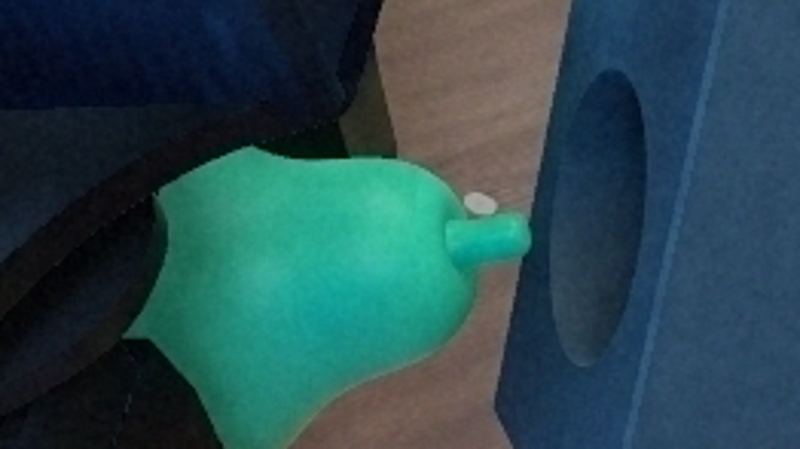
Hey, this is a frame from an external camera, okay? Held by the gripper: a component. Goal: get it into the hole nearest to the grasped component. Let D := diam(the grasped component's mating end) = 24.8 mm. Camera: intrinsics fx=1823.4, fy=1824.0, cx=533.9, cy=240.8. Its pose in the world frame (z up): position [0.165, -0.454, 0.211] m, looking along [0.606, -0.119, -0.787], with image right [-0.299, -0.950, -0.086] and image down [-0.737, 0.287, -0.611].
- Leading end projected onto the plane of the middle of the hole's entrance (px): (557, 235)
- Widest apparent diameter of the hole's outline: 299 px
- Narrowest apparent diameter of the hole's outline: 91 px
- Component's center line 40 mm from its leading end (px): (161, 307)
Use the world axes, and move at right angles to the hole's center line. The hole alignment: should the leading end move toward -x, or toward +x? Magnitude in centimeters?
-x, 0.62 cm
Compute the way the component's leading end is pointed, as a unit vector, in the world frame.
[-0.31, -0.91, 0.26]
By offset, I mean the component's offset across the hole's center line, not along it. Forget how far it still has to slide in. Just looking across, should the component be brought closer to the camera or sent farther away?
closer
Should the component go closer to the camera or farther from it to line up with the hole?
Closer
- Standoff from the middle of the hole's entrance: 0.32 cm
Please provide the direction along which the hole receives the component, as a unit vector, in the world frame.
[-0.19, -0.91, -0.36]
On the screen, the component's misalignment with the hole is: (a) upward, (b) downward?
(b) downward
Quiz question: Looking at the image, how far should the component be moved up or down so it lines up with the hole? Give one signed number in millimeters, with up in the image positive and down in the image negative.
+2.2 mm
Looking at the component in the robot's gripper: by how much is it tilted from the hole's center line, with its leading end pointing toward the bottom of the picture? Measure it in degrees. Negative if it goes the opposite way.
-17
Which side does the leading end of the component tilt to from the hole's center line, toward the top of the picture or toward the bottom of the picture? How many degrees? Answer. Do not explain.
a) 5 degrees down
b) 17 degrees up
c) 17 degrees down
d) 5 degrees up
b
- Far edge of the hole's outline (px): (552, 212)
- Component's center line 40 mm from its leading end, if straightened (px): (102, 187)
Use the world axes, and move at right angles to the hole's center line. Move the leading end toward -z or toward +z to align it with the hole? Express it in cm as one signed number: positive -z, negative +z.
-0.92
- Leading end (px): (526, 232)
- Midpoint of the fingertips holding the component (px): (251, 407)
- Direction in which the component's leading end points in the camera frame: [0.94, -0.19, -0.28]
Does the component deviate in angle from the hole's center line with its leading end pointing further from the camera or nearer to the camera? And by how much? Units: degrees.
Nearer, 33 degrees
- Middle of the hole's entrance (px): (594, 216)
